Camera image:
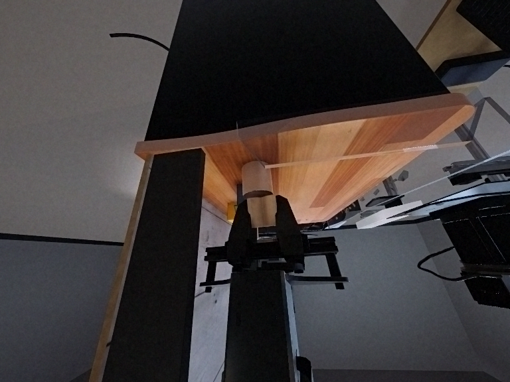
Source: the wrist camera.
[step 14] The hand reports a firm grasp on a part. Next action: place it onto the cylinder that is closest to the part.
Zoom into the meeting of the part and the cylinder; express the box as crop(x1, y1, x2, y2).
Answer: crop(200, 150, 300, 250)
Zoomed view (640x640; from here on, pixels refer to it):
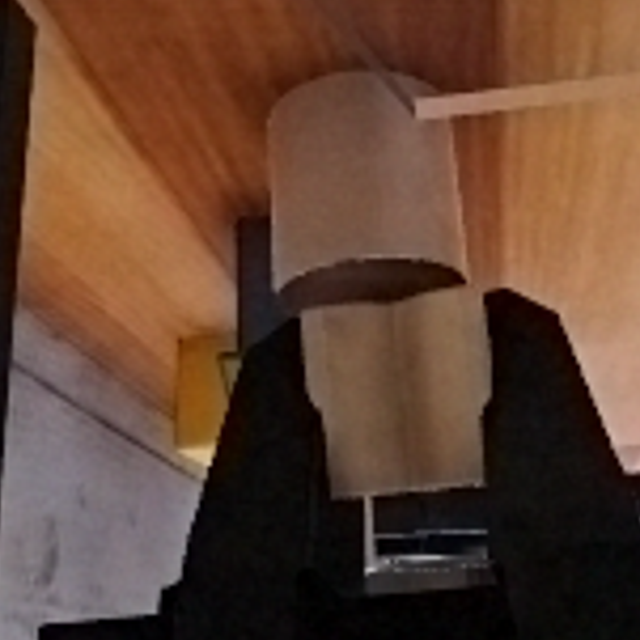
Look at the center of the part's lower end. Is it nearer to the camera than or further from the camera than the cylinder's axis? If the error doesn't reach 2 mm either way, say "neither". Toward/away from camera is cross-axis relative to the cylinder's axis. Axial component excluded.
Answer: nearer
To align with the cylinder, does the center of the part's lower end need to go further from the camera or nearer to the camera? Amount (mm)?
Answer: further, 4.1 mm
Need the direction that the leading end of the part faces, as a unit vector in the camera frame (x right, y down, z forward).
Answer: [-0.10, -0.97, 0.23]
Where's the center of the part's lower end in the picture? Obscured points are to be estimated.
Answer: [400, 310]
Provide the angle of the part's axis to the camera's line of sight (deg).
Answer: 80°
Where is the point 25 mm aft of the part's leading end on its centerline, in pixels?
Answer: [421, 489]
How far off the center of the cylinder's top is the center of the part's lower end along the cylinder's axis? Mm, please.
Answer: 3.8 mm
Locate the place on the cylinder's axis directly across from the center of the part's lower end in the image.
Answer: [373, 321]
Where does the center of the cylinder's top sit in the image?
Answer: [372, 297]
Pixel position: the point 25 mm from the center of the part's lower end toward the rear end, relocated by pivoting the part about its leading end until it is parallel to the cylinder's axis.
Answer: [415, 487]
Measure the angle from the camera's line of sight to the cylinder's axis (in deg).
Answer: 69°
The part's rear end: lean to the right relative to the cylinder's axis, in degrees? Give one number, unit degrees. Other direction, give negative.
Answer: 2
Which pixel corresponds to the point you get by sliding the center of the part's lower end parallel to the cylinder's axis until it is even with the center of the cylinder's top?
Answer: [398, 285]
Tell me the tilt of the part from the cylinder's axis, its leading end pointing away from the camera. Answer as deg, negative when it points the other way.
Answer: -10
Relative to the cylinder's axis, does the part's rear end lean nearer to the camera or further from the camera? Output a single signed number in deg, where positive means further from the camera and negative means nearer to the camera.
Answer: 10
